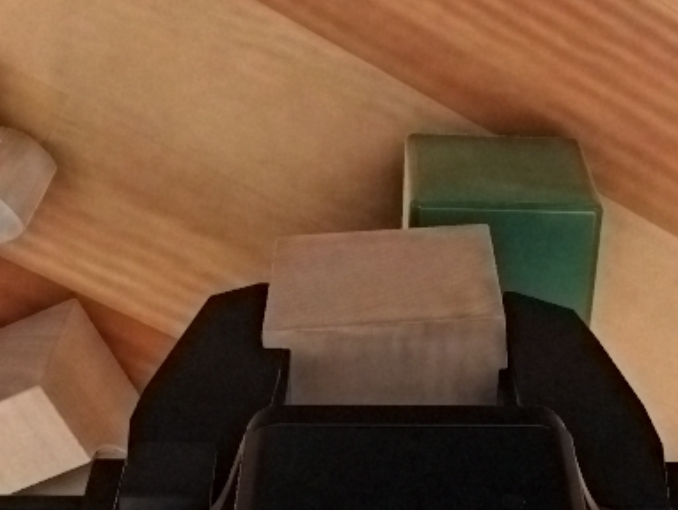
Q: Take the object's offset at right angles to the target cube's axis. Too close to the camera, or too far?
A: Too close.

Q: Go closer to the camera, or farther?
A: Farther.

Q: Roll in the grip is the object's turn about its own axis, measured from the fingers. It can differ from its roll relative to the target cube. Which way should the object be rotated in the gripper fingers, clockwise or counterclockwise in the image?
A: Clockwise

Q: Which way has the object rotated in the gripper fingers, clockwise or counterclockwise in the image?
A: Counterclockwise

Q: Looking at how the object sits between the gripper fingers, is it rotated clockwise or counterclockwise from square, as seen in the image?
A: Counterclockwise

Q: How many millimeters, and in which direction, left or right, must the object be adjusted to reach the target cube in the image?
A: 17 mm, right

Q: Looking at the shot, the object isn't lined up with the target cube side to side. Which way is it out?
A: Left

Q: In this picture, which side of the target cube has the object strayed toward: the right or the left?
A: It has strayed toward the left.

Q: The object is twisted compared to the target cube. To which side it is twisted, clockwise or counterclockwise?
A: Counterclockwise
